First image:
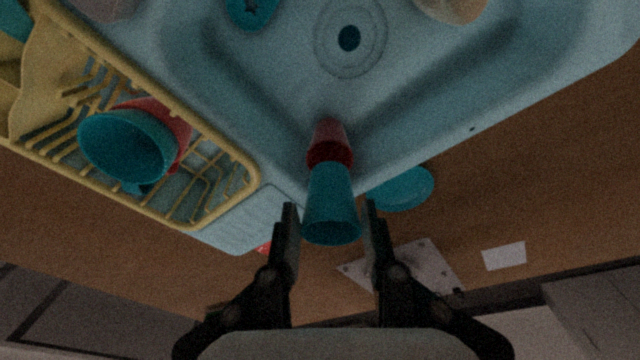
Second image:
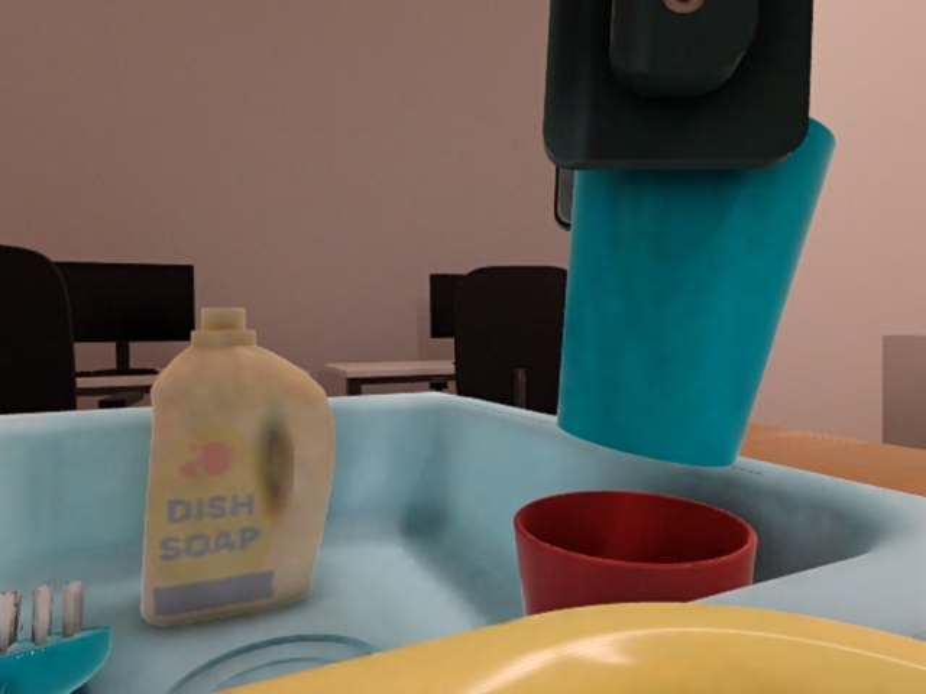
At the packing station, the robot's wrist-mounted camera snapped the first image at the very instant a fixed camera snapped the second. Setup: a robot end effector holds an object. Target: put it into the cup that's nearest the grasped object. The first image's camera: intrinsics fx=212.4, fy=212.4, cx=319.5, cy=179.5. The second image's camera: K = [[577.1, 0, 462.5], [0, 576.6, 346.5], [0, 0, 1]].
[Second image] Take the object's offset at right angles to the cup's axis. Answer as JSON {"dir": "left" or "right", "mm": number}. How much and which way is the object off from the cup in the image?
{"dir": "right", "mm": 2}
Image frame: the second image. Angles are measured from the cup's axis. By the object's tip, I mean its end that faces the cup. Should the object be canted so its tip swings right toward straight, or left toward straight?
Right
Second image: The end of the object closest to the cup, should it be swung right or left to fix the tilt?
It should be swung right.
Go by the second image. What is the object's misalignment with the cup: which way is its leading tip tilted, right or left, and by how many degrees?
Left, 10 degrees
